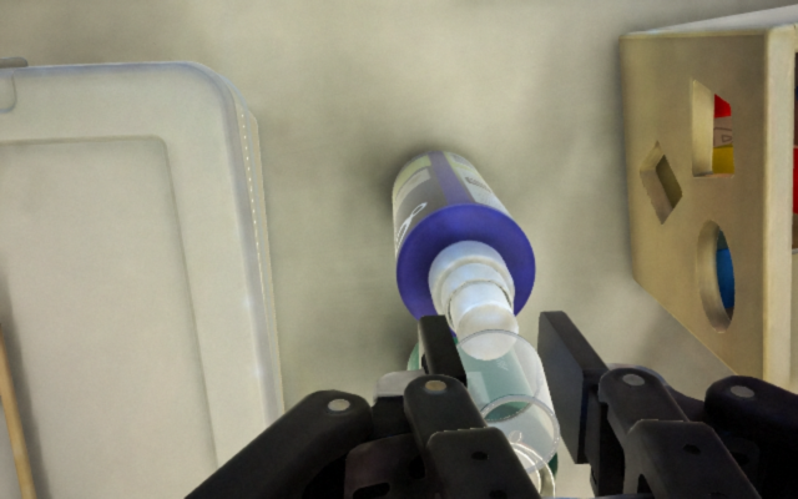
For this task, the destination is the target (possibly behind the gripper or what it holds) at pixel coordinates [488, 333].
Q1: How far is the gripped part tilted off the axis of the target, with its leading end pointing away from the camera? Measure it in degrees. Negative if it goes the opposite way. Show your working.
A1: Leading end at [492, 376]
30 mm back along its center line: [514, 433]
If it were straight, that would be at [514, 442]
The difference has a component of 8.2 px closer to the camera
At about 4.09 px/mm, that's 8.2 / 4.09 = 2.0 mm
Its rear end leans asin(2.0 / 30) = 4° that way, so its leading end points farther from the camera
Final answer: 4

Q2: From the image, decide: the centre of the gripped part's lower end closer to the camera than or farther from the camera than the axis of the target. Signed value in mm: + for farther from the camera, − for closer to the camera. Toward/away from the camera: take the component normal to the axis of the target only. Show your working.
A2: Leading end at [492, 376], target at [488, 333]
Gap along the axis ≈ 20.1 mm
Pushed straight on, it lands at [481, 343]
Its miss has a component of 7.3 px farther from the camera
Scale that way ≈ 3.21 px/mm
Offset = 7.3 / 3.21 = 2.3 mm
Final answer: 2.3

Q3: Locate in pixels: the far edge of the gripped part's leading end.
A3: [507, 419]

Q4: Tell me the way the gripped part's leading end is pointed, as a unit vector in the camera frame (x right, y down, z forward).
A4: [-0.02, -0.22, 0.98]
